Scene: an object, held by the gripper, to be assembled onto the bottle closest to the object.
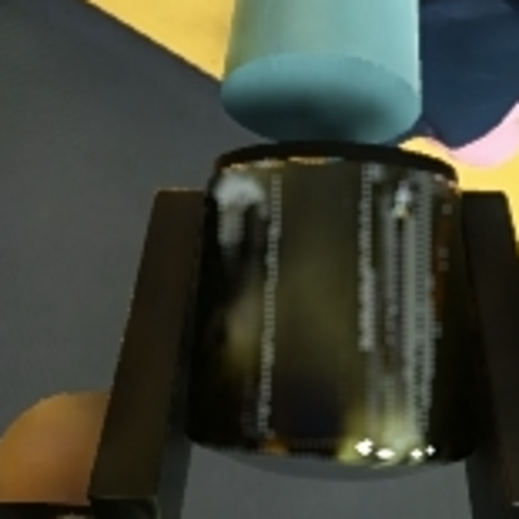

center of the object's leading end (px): (334, 172)
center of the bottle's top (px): (318, 107)
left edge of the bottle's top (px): (217, 101)
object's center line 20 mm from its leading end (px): (329, 323)
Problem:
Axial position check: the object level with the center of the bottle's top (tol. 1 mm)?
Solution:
no
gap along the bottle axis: 10.6 mm
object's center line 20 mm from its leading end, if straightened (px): (329, 320)
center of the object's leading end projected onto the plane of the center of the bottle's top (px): (336, 107)
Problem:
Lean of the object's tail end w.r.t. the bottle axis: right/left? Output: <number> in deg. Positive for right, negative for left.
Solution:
0
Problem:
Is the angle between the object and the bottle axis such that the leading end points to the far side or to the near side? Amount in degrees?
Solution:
near side, 9 deg
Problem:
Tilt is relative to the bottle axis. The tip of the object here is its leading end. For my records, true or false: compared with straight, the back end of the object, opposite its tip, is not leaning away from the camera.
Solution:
False
